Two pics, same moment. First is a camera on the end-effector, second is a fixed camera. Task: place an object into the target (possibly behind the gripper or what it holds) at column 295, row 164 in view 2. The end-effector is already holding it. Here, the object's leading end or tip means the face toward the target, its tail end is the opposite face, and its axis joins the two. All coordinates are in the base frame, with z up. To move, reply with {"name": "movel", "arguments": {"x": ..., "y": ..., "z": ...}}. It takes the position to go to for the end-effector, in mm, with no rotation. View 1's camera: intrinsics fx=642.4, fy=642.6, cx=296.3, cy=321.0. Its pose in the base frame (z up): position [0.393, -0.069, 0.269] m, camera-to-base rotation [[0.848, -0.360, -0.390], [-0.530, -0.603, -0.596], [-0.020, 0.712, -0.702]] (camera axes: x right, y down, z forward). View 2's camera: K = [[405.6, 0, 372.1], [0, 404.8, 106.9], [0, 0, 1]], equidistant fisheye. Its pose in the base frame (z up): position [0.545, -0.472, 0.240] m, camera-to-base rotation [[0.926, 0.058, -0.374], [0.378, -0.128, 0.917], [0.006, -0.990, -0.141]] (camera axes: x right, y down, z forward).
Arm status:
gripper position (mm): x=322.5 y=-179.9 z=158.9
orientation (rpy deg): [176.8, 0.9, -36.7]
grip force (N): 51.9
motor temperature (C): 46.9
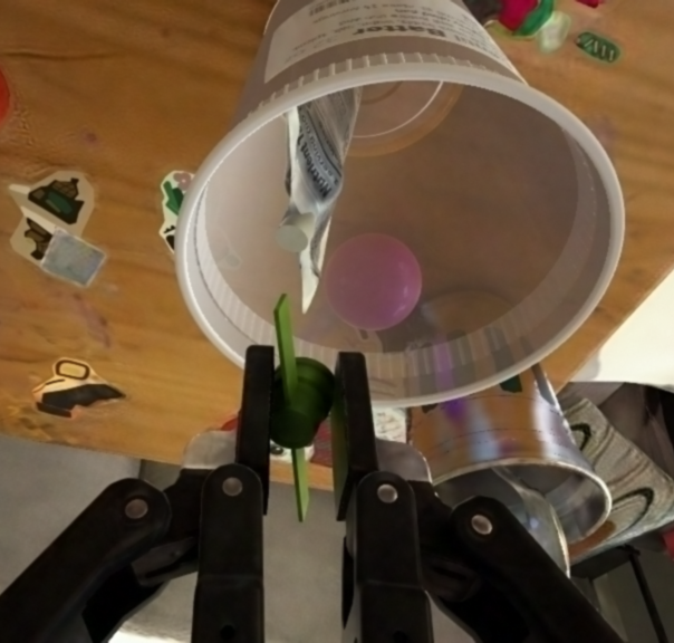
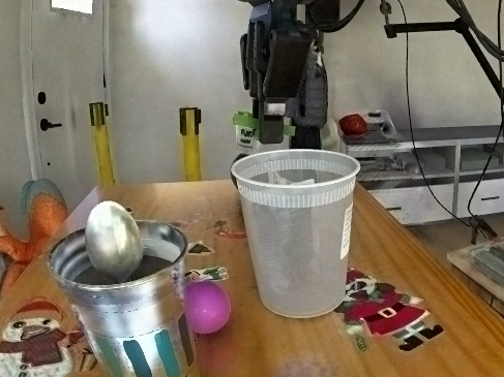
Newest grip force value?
51.9 N
